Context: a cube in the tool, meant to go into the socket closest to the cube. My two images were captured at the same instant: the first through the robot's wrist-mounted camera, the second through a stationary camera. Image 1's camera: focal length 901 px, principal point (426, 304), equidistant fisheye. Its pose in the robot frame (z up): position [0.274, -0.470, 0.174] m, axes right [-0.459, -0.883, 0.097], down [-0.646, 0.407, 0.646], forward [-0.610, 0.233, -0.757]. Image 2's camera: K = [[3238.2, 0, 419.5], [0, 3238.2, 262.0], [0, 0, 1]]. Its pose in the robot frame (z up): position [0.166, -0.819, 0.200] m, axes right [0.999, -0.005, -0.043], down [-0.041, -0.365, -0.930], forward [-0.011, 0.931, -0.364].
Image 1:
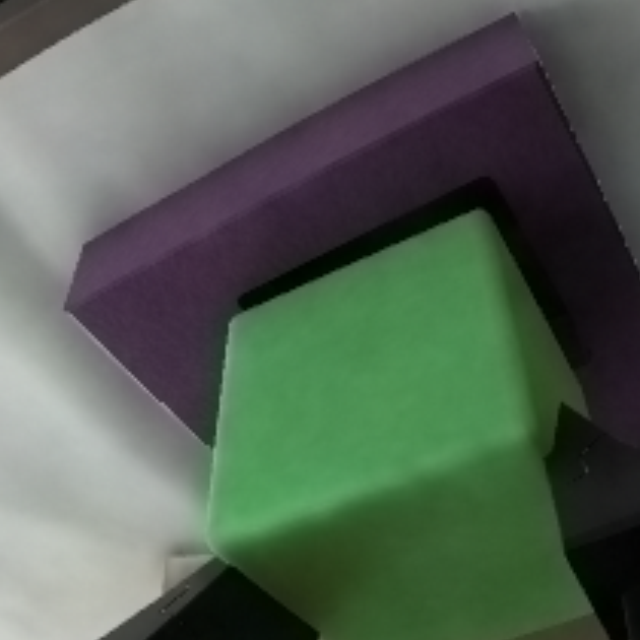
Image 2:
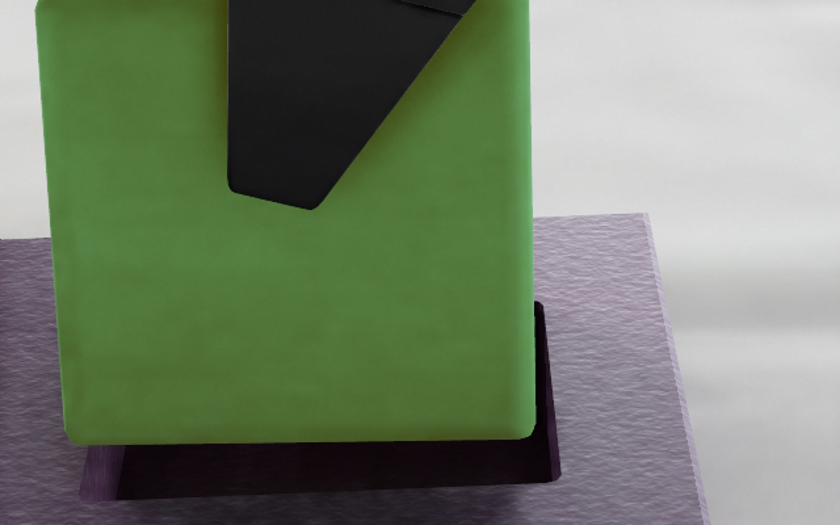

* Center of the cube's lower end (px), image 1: (414, 353)
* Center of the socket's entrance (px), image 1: (424, 331)
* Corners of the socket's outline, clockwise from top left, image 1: (232, 299), (490, 172), (595, 360), (373, 454)
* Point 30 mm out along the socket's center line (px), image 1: (438, 432)
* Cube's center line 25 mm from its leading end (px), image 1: (422, 437)
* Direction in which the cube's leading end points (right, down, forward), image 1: [-0.08, -0.64, 0.76]
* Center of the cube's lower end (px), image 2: (313, 358)
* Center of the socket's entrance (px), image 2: (324, 394)
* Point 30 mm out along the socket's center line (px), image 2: (312, 184)
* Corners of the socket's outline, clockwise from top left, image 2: (116, 317), (542, 299), (562, 482), (76, 502)
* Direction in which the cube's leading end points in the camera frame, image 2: [0.03, 0.94, 0.35]
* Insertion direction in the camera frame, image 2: [0.04, 0.93, 0.36]
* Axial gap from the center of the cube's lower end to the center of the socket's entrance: 4 mm
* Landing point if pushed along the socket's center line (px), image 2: (314, 383)
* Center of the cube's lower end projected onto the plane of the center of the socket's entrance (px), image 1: (412, 342)
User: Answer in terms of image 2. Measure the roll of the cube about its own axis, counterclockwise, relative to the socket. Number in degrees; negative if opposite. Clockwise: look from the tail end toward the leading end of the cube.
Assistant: -2
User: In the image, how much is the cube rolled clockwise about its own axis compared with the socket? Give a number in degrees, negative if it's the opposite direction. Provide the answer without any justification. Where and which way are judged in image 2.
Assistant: 2
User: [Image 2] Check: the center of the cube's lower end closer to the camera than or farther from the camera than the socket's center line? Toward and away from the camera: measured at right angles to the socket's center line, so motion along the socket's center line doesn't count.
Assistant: Farther
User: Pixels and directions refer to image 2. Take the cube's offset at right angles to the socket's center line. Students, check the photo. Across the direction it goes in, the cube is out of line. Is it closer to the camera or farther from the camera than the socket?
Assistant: Farther
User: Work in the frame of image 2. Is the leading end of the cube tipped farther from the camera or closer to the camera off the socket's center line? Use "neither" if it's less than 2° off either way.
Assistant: neither
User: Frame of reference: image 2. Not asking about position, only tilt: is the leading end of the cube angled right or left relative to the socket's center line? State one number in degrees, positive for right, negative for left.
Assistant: -1
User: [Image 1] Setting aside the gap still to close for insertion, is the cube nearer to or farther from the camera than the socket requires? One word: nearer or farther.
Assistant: farther
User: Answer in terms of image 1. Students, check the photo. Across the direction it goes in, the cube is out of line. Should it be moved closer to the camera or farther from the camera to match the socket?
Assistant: Closer
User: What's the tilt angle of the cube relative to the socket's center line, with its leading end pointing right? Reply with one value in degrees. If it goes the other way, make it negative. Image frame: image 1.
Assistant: 1
